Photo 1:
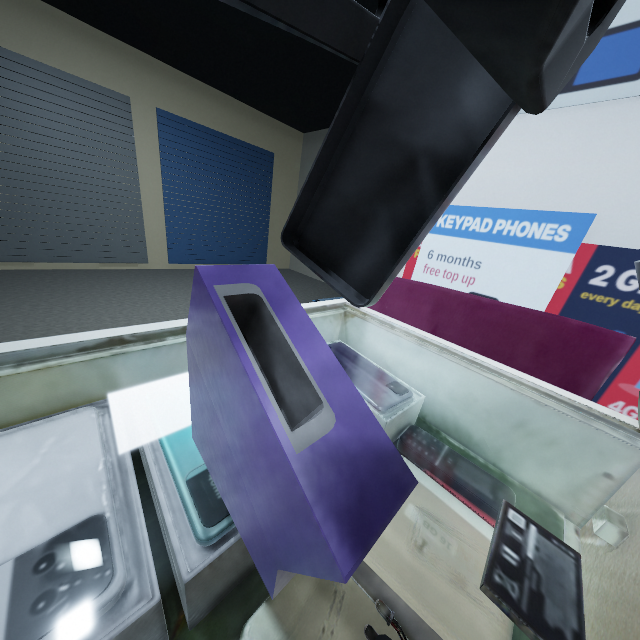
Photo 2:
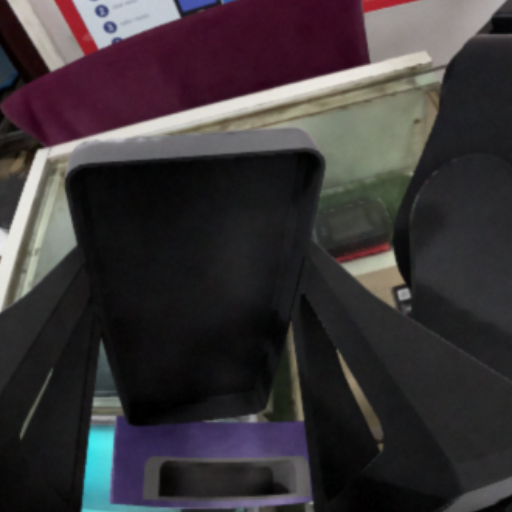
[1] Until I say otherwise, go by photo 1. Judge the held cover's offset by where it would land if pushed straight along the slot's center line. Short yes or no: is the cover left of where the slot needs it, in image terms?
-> No

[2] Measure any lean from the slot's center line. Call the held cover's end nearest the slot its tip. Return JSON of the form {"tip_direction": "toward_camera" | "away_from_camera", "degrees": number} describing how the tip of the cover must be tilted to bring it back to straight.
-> {"tip_direction": "away_from_camera", "degrees": 16.0}

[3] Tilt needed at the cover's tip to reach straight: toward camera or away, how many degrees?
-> Away, 16.0°

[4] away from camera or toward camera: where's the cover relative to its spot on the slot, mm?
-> away from camera, 29.6 mm

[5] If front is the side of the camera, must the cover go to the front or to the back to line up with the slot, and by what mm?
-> To the front, 29.6 mm.
